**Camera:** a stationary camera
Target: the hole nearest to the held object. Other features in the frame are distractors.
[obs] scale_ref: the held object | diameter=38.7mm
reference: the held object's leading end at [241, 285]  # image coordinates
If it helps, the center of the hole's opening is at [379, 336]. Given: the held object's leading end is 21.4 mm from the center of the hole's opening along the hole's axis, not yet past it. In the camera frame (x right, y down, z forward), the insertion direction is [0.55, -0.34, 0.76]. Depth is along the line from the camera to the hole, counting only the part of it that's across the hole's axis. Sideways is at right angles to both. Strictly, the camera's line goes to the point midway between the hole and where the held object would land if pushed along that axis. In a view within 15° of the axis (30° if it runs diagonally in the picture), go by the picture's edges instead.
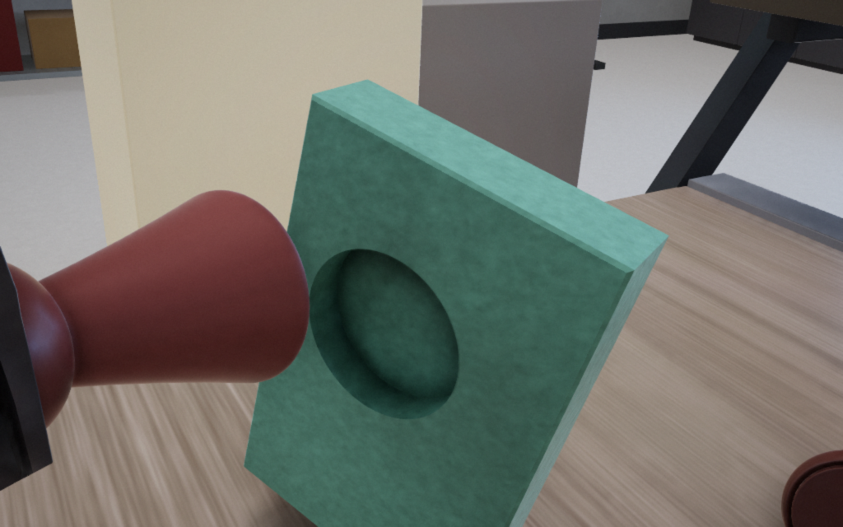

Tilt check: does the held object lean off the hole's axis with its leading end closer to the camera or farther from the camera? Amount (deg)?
Farther, 5°

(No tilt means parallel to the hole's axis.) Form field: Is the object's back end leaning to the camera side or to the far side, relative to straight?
The back end leans 5° to the camera side.

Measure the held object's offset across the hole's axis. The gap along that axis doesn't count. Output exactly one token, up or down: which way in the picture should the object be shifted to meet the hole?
down

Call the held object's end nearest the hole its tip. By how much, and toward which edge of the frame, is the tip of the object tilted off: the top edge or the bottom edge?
7° toward the bottom edge

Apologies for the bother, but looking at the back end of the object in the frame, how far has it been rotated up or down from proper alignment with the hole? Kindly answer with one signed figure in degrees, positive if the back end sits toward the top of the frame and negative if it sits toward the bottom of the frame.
+7°

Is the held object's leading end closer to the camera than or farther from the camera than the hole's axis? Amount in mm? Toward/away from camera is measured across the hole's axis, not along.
Farther, 4 mm

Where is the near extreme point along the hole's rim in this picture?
[442, 304]

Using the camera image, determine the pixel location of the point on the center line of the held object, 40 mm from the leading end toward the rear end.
[54, 343]

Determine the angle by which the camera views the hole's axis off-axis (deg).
46°

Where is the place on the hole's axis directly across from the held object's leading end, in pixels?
[314, 381]

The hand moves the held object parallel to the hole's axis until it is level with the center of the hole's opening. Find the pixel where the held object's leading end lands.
[312, 250]

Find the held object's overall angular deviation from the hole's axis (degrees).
8°
